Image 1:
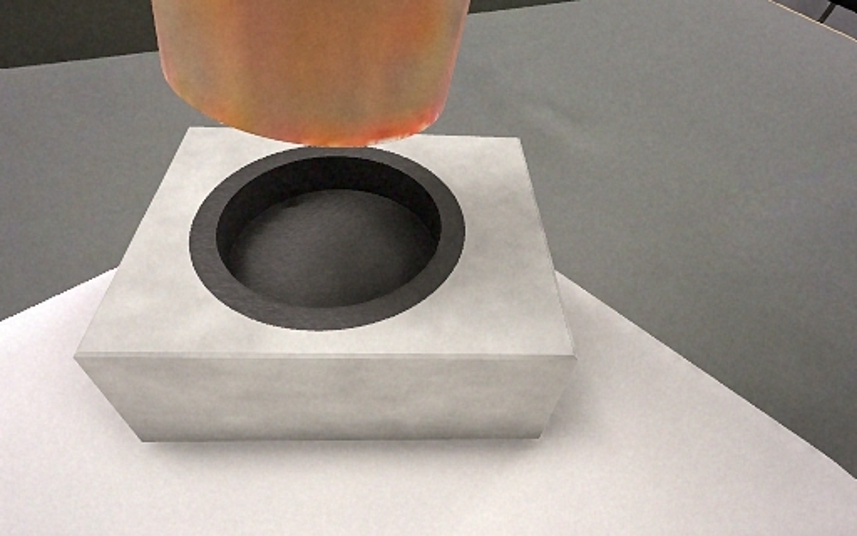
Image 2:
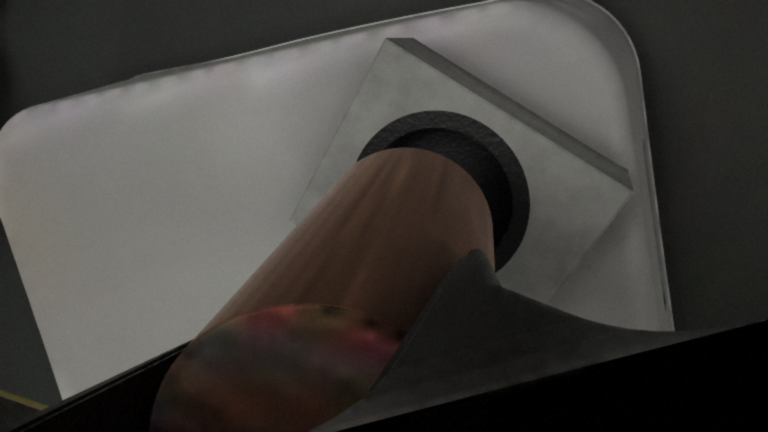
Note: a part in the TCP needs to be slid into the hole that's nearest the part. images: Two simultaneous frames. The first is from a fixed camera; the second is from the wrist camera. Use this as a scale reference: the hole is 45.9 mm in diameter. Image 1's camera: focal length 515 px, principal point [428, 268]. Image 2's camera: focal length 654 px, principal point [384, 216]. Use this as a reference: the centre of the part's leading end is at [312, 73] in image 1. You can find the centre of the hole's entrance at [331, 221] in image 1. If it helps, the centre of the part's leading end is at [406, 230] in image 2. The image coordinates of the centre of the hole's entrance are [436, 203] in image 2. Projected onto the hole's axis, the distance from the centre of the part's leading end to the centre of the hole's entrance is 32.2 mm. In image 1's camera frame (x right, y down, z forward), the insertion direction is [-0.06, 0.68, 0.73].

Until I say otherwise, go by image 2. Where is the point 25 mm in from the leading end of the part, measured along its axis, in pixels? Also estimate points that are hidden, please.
[394, 265]
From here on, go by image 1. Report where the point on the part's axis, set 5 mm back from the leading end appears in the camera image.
[314, 43]
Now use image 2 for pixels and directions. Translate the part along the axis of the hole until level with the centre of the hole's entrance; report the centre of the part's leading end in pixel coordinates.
[434, 201]
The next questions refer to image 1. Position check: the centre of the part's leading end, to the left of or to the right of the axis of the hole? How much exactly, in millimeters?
0.6 mm left
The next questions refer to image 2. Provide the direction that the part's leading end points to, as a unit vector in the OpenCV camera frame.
[0.14, -0.28, 0.95]
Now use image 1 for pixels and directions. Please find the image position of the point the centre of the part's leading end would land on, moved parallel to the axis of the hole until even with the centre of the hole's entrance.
[329, 221]
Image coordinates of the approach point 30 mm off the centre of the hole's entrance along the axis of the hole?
[317, 86]
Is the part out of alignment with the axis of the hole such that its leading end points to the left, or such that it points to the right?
left
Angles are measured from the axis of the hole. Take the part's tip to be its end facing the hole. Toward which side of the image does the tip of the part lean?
Left
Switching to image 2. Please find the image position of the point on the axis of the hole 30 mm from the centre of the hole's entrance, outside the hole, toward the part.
[410, 229]
